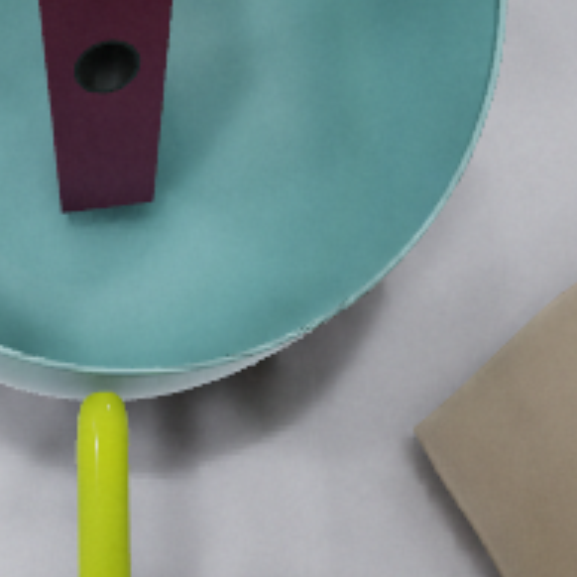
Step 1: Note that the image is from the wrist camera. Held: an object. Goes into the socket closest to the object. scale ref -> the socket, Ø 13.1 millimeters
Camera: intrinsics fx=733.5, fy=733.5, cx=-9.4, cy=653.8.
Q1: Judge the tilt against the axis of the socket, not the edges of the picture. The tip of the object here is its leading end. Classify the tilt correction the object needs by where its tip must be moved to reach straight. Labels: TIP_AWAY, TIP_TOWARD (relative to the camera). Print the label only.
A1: TIP_TOWARD

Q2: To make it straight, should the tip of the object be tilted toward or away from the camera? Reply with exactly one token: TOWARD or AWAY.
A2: TOWARD

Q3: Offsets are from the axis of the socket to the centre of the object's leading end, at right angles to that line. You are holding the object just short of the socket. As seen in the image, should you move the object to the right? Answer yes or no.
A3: Yes

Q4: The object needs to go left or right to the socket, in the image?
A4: Right
